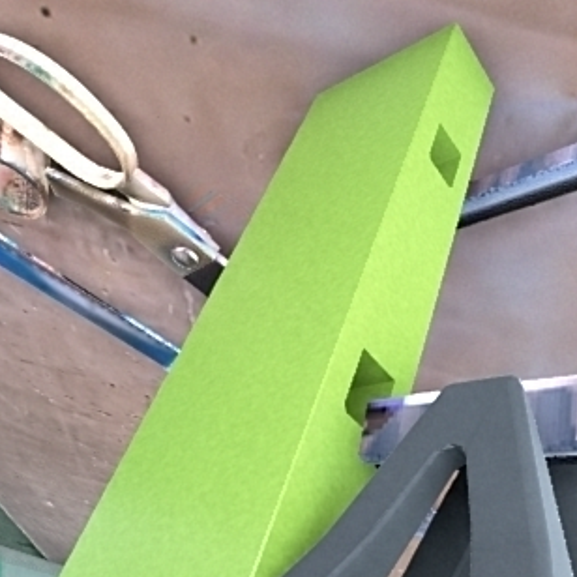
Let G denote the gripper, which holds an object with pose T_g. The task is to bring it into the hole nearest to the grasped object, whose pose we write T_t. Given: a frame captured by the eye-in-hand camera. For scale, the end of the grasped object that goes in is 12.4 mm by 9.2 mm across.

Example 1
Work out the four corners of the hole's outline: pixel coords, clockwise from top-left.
[363, 347], [395, 380], [377, 441], [342, 409]
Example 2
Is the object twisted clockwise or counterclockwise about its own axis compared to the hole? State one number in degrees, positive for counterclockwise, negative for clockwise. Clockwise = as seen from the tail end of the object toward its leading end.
11.7
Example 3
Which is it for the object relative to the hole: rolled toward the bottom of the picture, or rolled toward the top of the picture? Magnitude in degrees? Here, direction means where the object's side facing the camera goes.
Down, 11.7°
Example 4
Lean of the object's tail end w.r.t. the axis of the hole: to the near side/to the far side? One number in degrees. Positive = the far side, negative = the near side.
-1.3
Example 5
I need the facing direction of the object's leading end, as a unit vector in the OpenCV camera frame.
[-0.78, 0.17, 0.60]
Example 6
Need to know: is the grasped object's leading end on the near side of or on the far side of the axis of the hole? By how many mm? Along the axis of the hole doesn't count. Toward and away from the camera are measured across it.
Near side, 1 mm
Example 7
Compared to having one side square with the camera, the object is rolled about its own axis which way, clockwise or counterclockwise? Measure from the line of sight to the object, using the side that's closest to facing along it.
Clockwise
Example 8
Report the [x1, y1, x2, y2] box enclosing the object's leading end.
[357, 400, 396, 475]
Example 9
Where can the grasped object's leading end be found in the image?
[377, 438]
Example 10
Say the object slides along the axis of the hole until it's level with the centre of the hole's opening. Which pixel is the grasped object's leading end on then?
[374, 438]
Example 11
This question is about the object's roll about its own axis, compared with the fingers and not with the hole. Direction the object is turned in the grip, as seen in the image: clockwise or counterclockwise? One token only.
counterclockwise
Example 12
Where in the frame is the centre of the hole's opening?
[370, 394]
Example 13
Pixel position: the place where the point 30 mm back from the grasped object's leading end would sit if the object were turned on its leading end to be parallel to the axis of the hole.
[520, 420]
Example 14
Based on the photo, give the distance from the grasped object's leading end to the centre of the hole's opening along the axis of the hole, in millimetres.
1 mm
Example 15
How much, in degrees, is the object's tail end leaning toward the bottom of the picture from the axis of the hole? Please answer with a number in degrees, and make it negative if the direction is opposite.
0.9
